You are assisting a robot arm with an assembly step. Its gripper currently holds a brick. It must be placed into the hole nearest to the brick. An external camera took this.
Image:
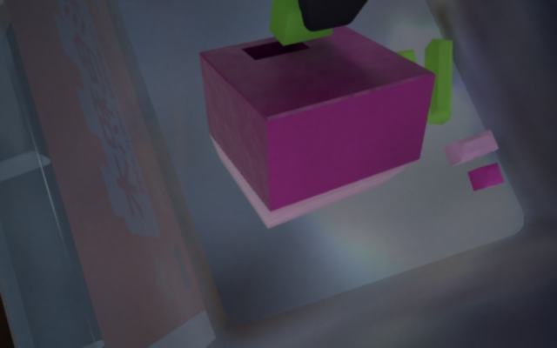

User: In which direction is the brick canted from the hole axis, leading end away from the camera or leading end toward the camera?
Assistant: away
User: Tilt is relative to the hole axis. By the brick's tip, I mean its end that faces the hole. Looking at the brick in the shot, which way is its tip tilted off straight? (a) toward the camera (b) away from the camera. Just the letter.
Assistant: b
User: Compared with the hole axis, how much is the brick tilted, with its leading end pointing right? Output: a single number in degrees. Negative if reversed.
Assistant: -8
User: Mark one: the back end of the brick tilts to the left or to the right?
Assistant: right
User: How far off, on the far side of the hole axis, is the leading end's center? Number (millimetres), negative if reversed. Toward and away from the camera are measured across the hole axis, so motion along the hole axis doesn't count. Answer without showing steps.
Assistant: 1.5
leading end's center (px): (300, 32)
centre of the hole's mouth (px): (276, 48)
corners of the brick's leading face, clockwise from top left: (269, 30), (316, 20), (331, 34), (283, 45)
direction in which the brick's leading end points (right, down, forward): [-0.11, 0.66, 0.74]
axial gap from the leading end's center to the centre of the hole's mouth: 4.0 mm
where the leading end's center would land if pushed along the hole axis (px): (300, 46)
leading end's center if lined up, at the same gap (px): (275, 34)
